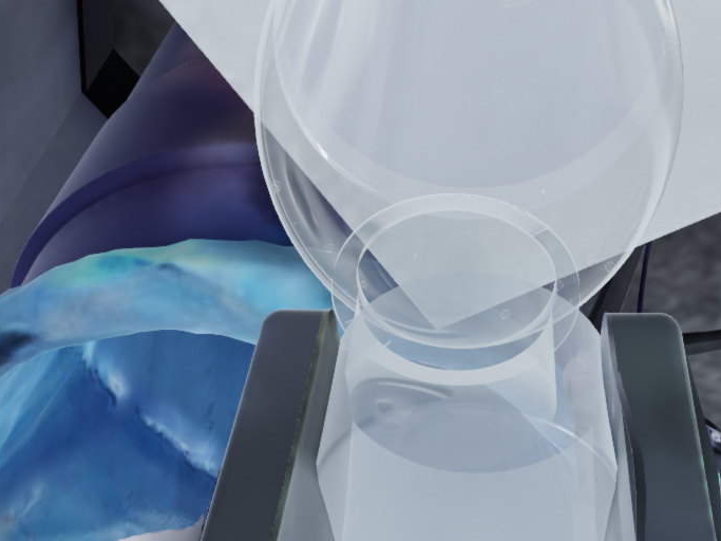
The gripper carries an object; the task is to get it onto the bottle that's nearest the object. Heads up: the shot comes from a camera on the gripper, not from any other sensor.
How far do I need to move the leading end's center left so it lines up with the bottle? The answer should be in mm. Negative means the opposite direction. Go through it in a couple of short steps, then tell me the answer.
Leading end at (471, 382), bottle at (454, 304)
Gap along the axis ≈ 23.4 mm
Pushed straight on, it lands at (476, 244)
Its miss has a component of 19.2 px right
Scale that way ≈ 7.77 px/mm
Offset = 19.2 / 7.77 = 2.5 mm
=> 2.5

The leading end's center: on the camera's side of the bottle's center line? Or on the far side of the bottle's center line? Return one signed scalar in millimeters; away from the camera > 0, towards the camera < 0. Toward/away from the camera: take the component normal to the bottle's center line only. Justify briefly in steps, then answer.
Leading end at (471, 382), bottle at (454, 304)
Gap along the axis ≈ 23.4 mm
Pushed straight on, it lands at (476, 244)
Its miss has a component of 61.0 px towards the camera
Scale that way ≈ 5.88 px/mm
Offset = 61.0 / 5.88 = 10.4 mm
=> -10.4

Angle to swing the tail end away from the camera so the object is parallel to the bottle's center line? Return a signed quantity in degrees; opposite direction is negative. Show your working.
If it were straight, the object would be seen about 47° from end-on
It's seen about 44° from end-on
Its tail end leans 47 - 44 = 3° towards the camera, so its leading end points away from the camera
=> 3

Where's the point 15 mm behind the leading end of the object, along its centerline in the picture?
(467, 492)

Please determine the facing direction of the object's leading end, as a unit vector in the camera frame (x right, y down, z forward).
[0.06, -0.66, 0.75]

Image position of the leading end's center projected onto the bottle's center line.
(446, 442)
